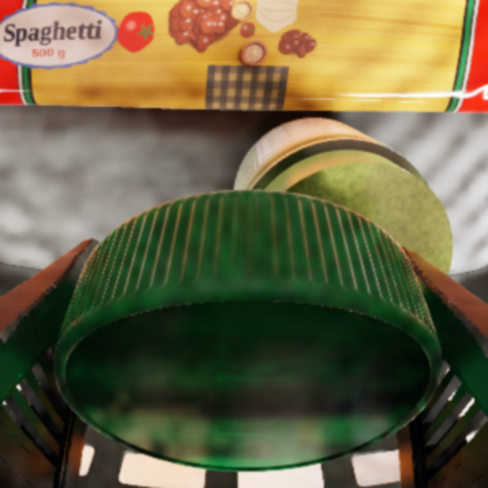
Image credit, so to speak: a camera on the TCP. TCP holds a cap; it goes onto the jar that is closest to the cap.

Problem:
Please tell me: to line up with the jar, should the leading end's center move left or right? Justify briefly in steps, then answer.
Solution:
Leading end at (247, 326), jar at (354, 270)
Gap along the axis ≈ 29.9 mm
Pushed straight on, it lands at (246, 263)
Its miss has a component of 101.7 px left
Scale that way ≈ 3.81 px/mm
Offset = 101.7 / 3.81 = 26.7 mm
Answer: right
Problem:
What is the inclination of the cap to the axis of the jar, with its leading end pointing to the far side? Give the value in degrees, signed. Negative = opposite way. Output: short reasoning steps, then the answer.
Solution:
Leading end at (247, 326)
20 mm back along its center line: (247, 415)
If it were straight, that would be at (248, 393)
The difference has a component of 25.9 px to the far side
At about 4.29 px/mm, that's 25.9 / 4.29 = 6.0 mm
Its tail end leans asin(6.0 / 20) = 17° that way, so its leading end points to the near side
Answer: -17
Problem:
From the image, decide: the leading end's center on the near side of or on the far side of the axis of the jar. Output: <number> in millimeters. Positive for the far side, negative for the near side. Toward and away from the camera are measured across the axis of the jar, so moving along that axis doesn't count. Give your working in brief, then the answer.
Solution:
Leading end at (247, 326), jar at (354, 270)
Gap along the axis ≈ 29.9 mm
Pushed straight on, it lands at (246, 263)
Its miss has a component of 37.4 px to the near side
Scale that way ≈ 3.3 px/mm
Offset = 37.4 / 3.3 = 11.3 mm
Answer: -11.3
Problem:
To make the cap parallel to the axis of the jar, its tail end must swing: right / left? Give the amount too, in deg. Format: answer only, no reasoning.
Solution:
6° right
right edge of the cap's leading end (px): (416, 287)
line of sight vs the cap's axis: 53°
